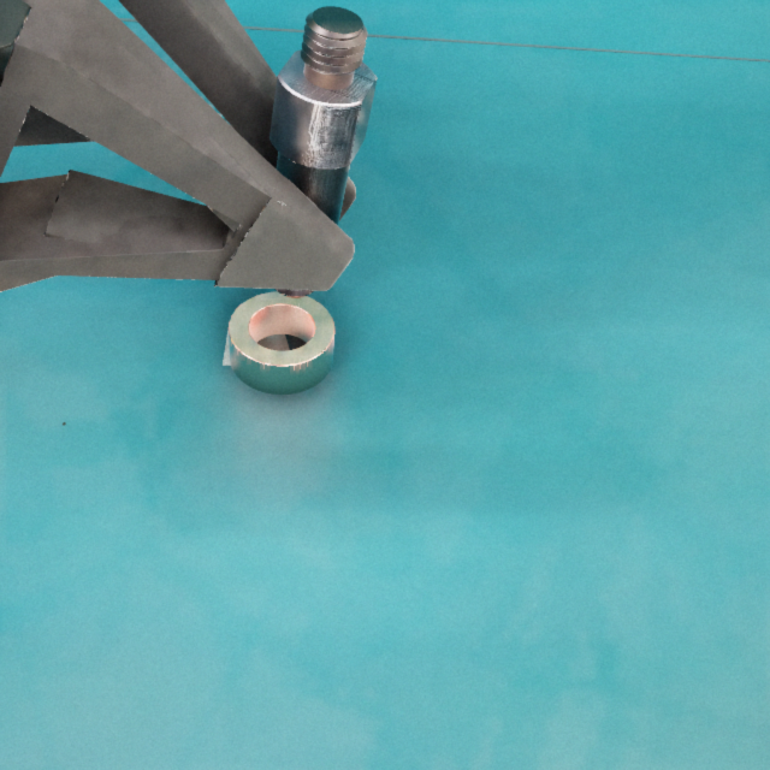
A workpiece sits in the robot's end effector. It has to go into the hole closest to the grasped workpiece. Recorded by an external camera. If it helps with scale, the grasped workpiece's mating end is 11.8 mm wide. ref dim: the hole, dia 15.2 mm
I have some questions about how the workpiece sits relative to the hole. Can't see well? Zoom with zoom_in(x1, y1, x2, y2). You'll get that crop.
zoom_in(140, 90, 450, 400)
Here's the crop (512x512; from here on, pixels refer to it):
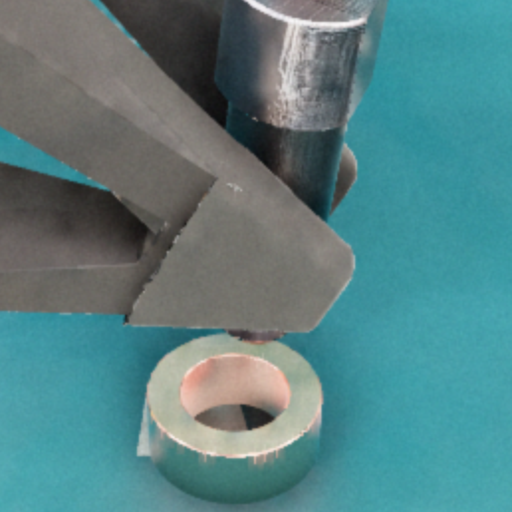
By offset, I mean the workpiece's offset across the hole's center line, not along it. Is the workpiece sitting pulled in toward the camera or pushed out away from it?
Pushed out away from the camera, 4 mm.
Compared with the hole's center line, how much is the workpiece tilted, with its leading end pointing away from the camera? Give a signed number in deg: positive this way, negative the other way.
0
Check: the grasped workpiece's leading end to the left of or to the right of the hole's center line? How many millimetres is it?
2 mm right
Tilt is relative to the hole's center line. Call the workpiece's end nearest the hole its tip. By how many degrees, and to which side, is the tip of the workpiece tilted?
6° to the left
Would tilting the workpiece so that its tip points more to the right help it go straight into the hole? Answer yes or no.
yes
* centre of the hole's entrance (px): (234, 392)
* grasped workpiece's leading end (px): (251, 321)
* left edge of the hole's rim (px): (180, 391)
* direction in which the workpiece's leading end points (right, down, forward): [-0.19, 0.66, 0.73]
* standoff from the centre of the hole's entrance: 10 mm
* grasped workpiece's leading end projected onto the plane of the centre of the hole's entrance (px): (250, 374)
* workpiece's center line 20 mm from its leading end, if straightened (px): (253, 207)
